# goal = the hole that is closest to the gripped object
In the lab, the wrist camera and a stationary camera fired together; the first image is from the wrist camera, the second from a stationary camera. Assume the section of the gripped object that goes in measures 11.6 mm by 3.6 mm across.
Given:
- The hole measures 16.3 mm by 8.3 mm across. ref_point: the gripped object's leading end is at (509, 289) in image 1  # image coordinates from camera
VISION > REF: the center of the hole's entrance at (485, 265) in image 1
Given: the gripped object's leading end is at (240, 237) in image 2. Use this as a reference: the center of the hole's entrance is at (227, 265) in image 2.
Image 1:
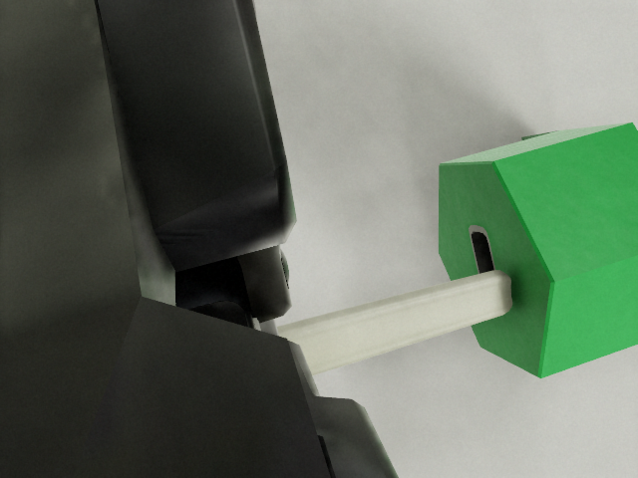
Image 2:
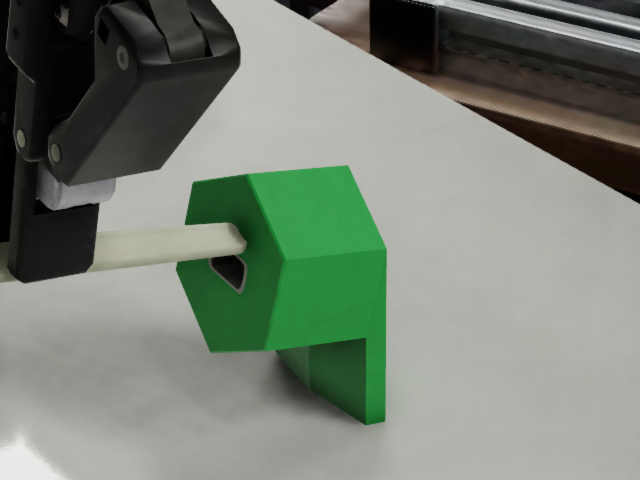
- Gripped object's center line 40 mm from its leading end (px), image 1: (336, 340)
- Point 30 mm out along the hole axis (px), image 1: (365, 302)
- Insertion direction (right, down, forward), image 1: [0.94, -0.27, 0.20]
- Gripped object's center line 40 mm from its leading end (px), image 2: (113, 249)
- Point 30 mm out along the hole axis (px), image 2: (135, 275)
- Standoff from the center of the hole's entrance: 0.6 mm
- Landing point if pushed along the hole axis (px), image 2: (242, 237)
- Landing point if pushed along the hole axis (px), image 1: (511, 288)

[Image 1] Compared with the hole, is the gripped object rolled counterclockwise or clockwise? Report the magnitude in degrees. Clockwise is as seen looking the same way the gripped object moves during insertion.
Clockwise, 16.1°

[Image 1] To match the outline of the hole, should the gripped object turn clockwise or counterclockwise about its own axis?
Counterclockwise

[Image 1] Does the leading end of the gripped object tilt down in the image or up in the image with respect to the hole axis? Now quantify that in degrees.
Down, 1.5°

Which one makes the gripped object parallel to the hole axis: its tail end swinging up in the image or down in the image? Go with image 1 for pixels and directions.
Down

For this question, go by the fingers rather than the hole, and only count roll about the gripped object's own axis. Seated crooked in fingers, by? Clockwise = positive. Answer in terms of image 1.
+12.5°

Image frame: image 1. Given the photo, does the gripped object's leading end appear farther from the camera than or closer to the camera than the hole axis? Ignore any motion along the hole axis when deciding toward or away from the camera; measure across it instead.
Closer

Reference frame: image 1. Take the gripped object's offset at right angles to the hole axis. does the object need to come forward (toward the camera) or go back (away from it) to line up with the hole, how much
back, 9.2 mm
